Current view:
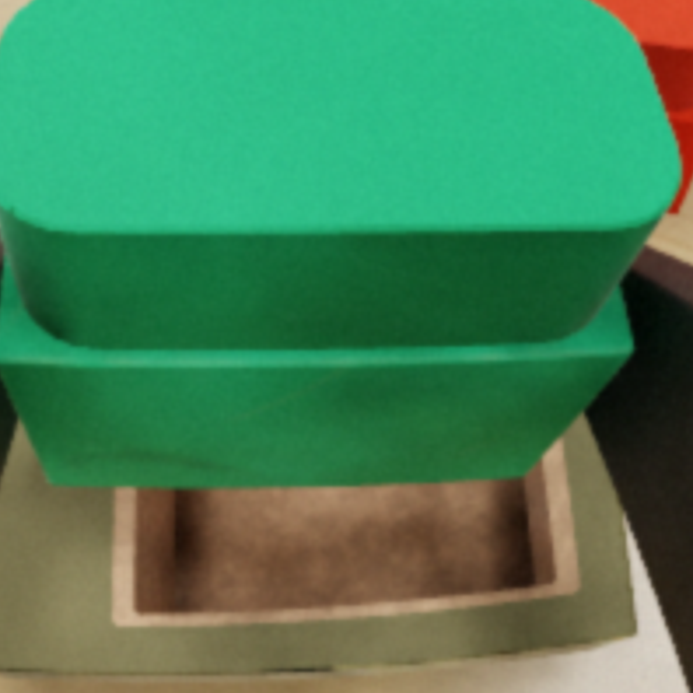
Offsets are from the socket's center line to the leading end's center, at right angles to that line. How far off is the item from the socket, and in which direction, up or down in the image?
9.8 mm up
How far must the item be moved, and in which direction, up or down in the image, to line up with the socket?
9.8 mm down
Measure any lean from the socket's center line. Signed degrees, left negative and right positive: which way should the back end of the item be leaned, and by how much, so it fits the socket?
-12°
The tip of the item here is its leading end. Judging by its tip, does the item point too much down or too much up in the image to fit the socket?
down
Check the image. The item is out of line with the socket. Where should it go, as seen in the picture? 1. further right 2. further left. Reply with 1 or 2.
1
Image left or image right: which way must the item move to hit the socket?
Image right
